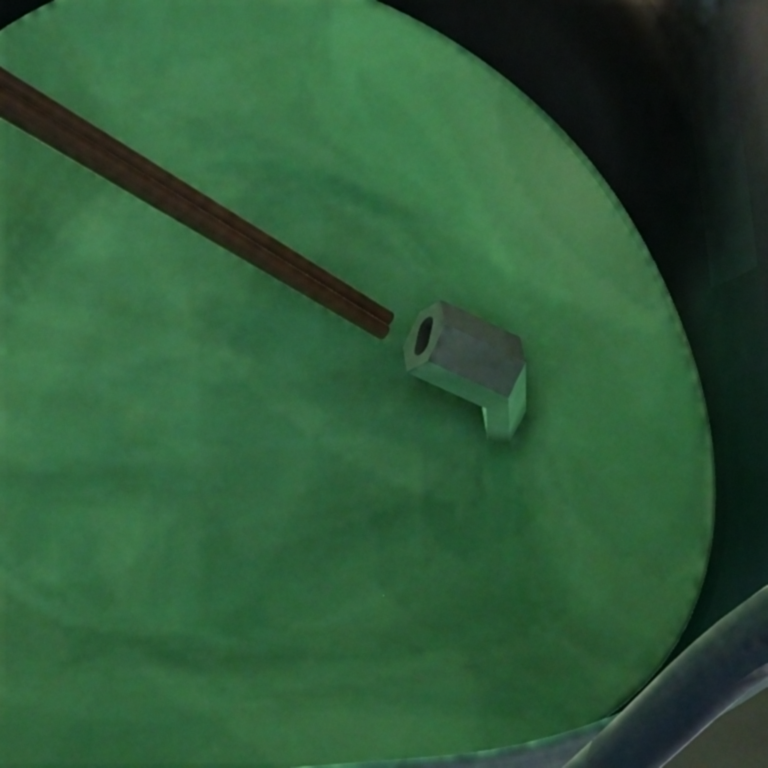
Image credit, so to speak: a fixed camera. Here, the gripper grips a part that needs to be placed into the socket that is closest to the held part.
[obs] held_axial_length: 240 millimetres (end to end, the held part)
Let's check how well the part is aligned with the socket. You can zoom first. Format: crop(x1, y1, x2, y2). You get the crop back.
crop(320, 220, 490, 390)
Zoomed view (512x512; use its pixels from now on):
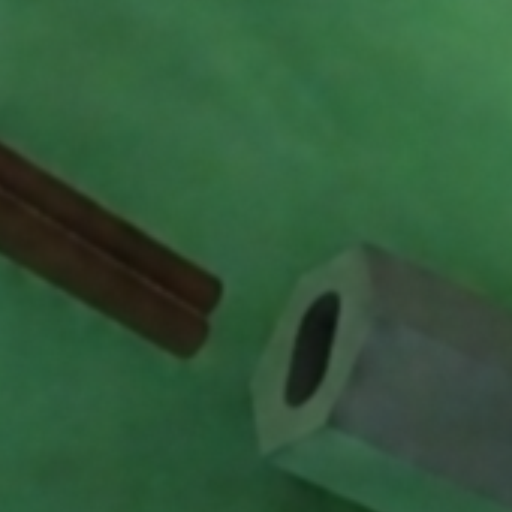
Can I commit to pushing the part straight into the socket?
Not yet. Swing the part's rear end 6° down in the image and 3° closer to the camera, pivoting on its leading end. Shift the part 1.6 mm up in the image and 3.4 mm closer to the camera. Then guide it straight in.
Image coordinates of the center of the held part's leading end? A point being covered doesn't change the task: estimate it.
(204, 322)
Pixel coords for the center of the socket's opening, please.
(312, 349)
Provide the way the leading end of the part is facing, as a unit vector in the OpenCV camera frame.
[0.80, 0.47, 0.37]
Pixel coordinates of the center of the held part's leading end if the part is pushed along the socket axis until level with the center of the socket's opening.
(287, 360)
